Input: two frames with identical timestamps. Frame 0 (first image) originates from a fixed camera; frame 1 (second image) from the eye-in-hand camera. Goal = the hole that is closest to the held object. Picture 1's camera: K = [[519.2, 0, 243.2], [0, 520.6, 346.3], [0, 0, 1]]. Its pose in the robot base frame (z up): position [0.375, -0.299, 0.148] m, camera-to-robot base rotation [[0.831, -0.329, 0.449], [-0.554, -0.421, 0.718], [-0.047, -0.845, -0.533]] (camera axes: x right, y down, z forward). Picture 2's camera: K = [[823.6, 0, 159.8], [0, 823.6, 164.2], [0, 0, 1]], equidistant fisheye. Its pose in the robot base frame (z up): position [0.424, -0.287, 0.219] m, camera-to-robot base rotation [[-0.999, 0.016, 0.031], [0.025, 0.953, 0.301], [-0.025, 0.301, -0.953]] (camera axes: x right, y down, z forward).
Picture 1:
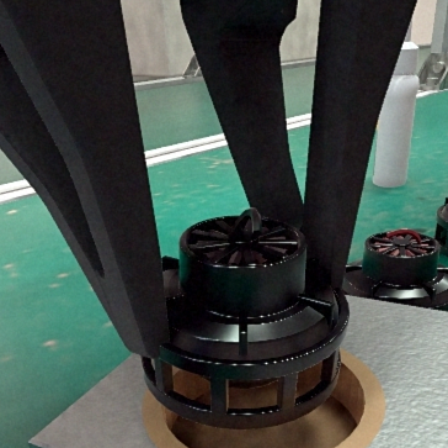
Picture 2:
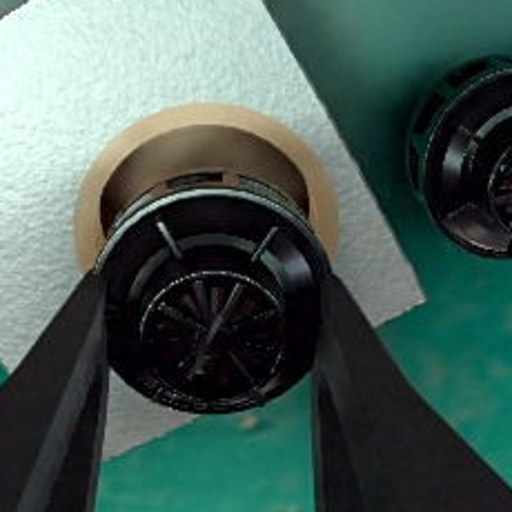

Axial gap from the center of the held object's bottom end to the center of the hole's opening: 4.6 mm
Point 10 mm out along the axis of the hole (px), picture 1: (260, 350)
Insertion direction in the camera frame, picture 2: [0.02, -0.30, 0.95]

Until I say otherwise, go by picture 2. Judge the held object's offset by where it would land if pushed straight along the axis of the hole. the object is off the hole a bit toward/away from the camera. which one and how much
away, 6.1 mm

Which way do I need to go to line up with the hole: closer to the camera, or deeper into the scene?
Closer to the camera.
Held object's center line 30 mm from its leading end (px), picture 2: (214, 352)
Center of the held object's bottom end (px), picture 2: (211, 276)
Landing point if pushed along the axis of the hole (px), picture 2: (210, 265)

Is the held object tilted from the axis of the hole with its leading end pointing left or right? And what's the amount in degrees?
Right, 1°
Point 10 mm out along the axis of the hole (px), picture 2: (208, 256)
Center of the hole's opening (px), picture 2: (206, 233)

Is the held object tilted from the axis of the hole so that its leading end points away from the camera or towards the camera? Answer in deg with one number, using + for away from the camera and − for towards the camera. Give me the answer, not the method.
5

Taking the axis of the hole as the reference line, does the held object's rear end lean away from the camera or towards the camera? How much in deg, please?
Towards, 5°
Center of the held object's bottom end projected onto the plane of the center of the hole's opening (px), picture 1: (242, 380)
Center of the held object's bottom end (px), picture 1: (240, 361)
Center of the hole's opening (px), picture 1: (262, 393)
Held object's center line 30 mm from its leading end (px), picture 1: (243, 215)
